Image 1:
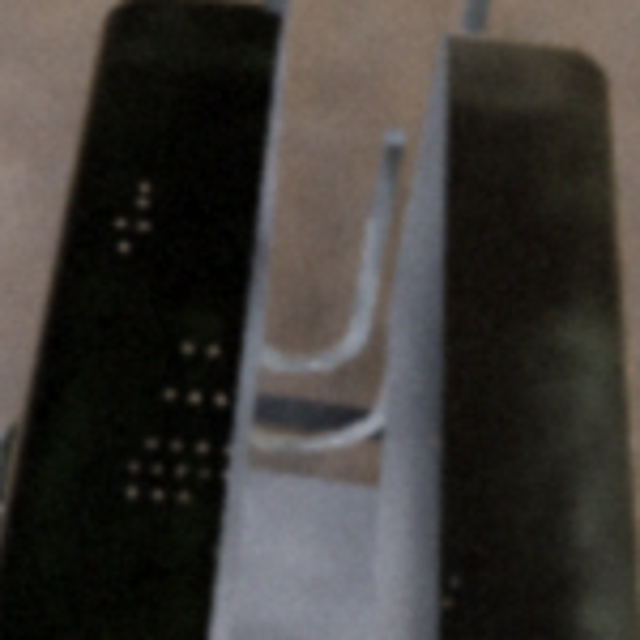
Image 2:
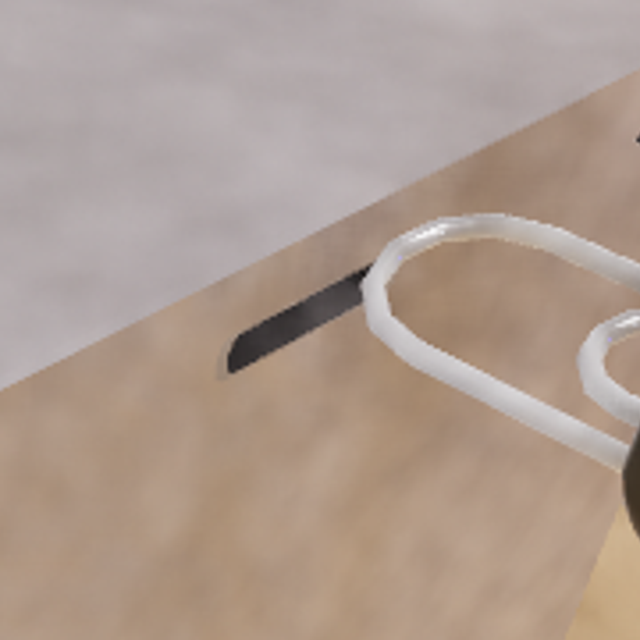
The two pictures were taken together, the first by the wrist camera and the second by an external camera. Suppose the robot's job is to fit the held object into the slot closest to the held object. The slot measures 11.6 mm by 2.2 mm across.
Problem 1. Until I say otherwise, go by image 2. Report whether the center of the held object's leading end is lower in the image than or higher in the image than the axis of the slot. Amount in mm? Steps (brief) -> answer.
Leading end at (386, 247), slot at (311, 313)
Gap along the axis ≈ 1.8 mm
Pushed straight in, it lands at (354, 230)
Its miss has a component of 94.2 px toward the top of the picture
Scale that way ≈ 23.23 px/mm
Offset = 94.2 / 23.23 = 4.1 mm
Answer: higher, 4.1 mm
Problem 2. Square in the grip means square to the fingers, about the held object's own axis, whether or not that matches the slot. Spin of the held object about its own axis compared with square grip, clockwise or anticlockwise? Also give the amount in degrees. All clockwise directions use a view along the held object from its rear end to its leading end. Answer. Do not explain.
anticlockwise, 8 deg
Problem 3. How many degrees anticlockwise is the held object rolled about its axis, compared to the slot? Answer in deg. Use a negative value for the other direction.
12
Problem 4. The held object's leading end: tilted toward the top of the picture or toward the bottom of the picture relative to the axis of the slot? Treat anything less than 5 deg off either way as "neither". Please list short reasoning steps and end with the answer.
Leading end at (386, 247)
10 mm back along its center line: (577, 339)
If it were straight, that would be at (573, 348)
The difference has a component of 10.1 px toward the top of the picture
At about 25.51 px/mm, that's 10.1 / 25.51 = 0.4 mm
Its rear end leans asin(0.4 / 10) = 2° that way, so its leading end points toward the bottom of the picture
Answer: neither
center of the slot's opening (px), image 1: (338, 419)
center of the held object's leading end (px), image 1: (303, 448)
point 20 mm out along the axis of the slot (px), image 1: (374, 234)
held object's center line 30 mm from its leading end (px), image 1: (343, 150)
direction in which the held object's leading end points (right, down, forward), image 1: [-0.11, 0.52, 0.85]
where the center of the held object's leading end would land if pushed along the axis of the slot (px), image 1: (301, 462)
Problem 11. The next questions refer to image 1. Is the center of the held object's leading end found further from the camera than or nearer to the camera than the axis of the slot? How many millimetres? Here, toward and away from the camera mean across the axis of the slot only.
nearer, 3.6 mm
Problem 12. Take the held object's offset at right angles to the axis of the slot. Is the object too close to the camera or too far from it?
Too close
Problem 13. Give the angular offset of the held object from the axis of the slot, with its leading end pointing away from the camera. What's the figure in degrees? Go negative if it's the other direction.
2
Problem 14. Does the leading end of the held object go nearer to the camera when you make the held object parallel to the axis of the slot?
yes
